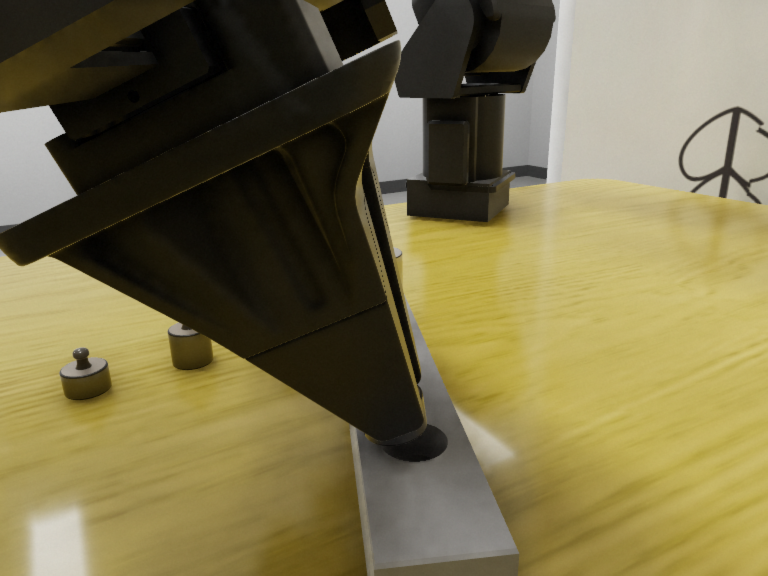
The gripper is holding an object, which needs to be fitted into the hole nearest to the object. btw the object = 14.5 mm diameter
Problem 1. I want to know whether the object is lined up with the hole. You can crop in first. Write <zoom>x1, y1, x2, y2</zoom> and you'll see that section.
<zoom>260, 376, 460, 576</zoom>
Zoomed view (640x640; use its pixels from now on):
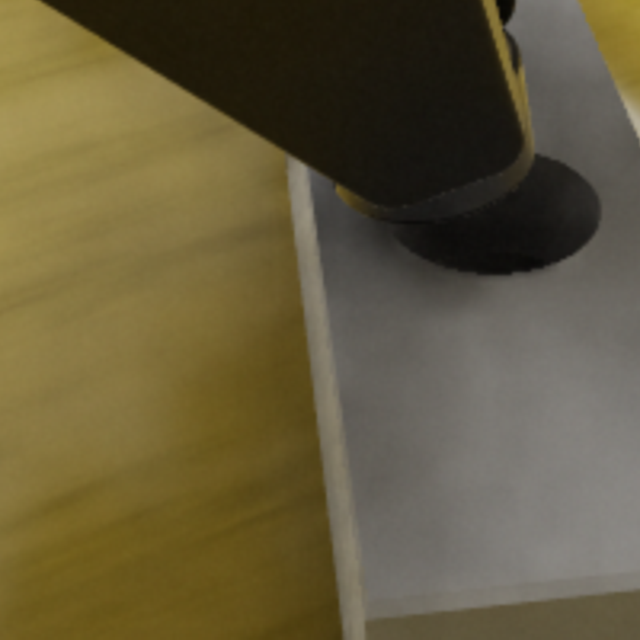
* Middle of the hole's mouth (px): (492, 207)
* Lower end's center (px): (434, 165)
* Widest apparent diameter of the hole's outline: 216 px
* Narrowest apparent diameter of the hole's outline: 126 px
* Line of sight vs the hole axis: 56°
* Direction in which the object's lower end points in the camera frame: [0.15, 0.92, 0.36]
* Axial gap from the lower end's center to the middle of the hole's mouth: 2.5 mm
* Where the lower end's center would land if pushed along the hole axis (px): (434, 195)
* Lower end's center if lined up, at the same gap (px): (492, 176)
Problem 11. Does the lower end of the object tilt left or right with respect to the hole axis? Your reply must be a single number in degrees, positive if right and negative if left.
8
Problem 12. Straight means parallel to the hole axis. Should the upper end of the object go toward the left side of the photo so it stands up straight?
No
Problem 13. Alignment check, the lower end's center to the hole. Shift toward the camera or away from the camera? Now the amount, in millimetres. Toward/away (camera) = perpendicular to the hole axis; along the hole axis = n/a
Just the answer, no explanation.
1.4 mm toward
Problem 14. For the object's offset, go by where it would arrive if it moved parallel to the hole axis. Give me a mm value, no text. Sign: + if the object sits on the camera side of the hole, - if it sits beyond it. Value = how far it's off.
-1.4
